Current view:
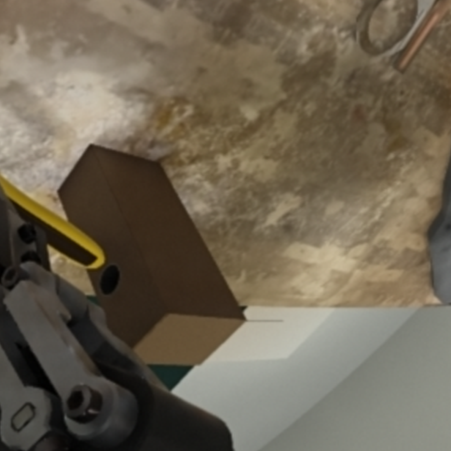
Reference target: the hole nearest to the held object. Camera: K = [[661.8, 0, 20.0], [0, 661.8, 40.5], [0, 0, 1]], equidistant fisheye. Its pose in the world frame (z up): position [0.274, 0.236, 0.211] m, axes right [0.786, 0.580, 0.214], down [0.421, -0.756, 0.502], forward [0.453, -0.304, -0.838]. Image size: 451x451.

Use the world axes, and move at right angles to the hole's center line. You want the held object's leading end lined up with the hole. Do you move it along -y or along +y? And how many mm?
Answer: -y, 10 mm

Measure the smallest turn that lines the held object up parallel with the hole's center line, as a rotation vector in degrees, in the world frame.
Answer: [-1, 4, 20]

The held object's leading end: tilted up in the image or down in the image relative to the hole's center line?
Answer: Down

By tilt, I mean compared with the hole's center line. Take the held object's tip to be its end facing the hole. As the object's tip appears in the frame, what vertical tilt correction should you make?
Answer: Tip tilted up

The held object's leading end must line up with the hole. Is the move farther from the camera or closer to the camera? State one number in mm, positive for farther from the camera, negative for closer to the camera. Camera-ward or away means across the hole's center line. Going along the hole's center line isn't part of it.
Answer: 8

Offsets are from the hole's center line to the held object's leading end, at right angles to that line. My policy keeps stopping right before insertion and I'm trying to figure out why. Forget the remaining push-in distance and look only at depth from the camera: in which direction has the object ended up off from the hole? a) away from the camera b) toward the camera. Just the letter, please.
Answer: b

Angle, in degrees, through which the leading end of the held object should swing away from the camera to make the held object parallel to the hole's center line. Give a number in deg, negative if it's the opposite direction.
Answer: -11

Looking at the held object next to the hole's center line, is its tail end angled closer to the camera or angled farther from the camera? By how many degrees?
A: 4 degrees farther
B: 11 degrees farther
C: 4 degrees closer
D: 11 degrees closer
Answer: D

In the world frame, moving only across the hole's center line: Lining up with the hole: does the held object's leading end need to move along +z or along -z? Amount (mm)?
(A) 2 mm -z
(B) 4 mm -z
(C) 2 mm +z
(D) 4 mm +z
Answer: A

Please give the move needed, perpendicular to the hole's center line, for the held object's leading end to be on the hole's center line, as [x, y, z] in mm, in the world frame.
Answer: [1.4, -9.9, -2.1]
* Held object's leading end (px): (99, 262)
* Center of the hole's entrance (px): (109, 279)
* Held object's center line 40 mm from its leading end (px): (27, 213)
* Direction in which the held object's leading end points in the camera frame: [0.67, 0.60, 0.44]
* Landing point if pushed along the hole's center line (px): (125, 267)
